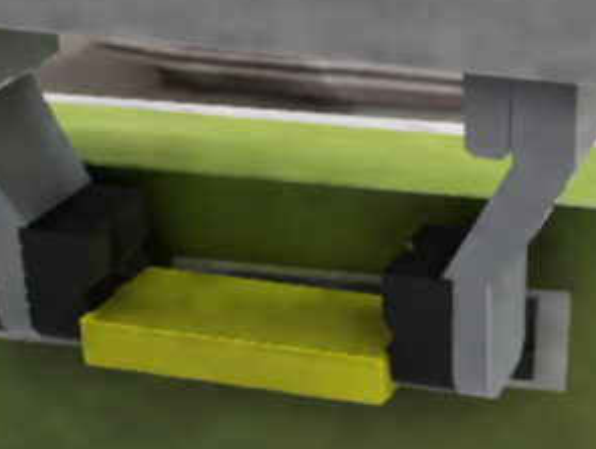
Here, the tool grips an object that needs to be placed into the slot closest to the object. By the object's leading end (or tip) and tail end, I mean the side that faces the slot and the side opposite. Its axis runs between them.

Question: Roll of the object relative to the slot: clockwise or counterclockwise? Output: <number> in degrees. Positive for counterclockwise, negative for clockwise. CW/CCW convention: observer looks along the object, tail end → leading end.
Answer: 1

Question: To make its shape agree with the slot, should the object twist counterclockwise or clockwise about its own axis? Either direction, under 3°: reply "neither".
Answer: neither

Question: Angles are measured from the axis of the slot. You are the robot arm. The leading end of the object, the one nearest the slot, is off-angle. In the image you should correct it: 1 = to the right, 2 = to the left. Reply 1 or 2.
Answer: 2

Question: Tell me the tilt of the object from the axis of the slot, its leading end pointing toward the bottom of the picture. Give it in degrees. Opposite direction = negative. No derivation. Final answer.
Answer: -4

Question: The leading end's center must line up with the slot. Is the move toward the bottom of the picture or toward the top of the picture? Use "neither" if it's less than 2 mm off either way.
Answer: Down
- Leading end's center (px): (285, 305)
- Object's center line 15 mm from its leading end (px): (242, 349)
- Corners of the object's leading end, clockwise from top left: (144, 265), (429, 301), (430, 346), (148, 309)
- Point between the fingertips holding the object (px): (264, 355)
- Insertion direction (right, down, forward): [0.12, -0.37, 0.92]
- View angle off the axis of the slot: 24°
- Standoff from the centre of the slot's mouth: 0.0061 m
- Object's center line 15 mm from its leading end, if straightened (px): (255, 342)
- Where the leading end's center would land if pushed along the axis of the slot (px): (296, 291)
